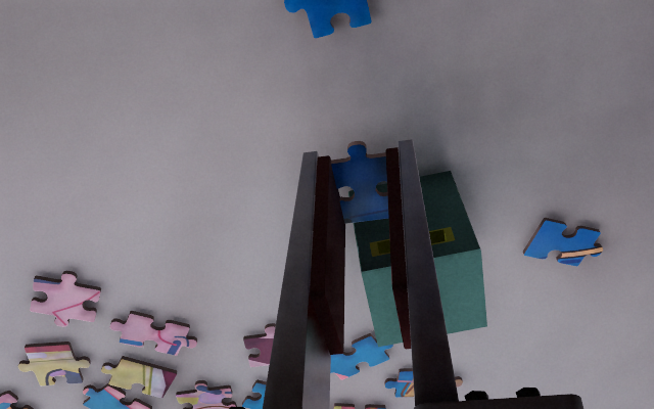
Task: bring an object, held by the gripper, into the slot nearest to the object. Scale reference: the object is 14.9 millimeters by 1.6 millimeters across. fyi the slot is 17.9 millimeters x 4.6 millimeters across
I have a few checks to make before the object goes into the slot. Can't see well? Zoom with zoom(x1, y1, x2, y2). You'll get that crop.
zoom(230, 120, 470, 360)
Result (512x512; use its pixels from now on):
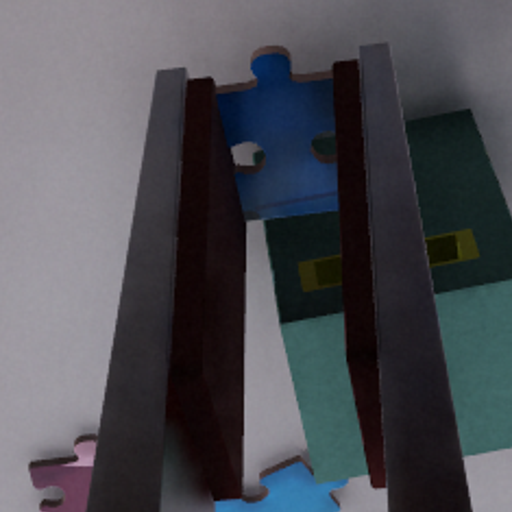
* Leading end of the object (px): (300, 210)
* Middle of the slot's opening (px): (387, 260)
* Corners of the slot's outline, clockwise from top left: (313, 262), (455, 234), (463, 258), (318, 286)
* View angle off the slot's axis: 49°
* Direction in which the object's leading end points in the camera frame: [0.18, 0.73, 0.66]
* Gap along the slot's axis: 8 mm
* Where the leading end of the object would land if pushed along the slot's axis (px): (310, 259)
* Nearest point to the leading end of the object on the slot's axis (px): (379, 210)
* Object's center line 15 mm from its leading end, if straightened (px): (280, 111)

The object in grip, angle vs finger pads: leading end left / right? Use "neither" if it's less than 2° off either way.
neither

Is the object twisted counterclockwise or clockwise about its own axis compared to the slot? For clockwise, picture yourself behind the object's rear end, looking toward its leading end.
Clockwise

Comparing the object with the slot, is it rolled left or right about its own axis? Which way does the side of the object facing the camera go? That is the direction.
Left

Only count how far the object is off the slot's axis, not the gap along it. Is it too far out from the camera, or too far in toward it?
Too far out from the camera, 3 mm.

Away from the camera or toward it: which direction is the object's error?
Away from the camera.

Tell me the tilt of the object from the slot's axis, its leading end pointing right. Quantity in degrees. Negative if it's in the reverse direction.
0

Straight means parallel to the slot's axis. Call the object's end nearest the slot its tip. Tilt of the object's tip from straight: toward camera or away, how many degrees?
Away, 4°

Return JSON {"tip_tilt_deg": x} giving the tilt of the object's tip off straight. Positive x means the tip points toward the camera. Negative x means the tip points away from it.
{"tip_tilt_deg": -4}
